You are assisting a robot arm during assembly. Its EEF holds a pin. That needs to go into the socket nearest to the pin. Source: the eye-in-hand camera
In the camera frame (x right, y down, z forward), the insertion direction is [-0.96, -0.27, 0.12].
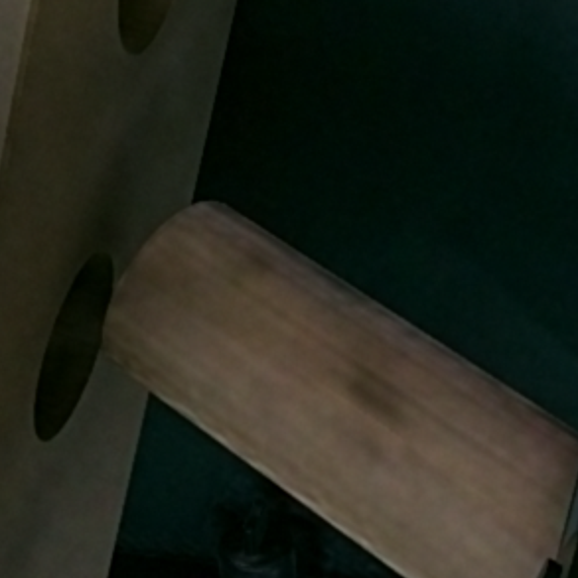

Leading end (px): (164, 280)
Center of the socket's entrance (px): (75, 345)
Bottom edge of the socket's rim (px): (45, 442)
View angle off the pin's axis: 66°
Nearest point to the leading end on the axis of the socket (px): (149, 367)
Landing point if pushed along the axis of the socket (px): (89, 258)

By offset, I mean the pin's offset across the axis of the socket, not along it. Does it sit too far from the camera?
No.

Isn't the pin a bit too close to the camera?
Yes

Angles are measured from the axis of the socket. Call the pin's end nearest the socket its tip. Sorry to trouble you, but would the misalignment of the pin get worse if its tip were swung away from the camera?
Yes

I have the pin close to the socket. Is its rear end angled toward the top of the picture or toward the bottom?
Bottom

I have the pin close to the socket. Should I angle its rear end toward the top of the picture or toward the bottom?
Top
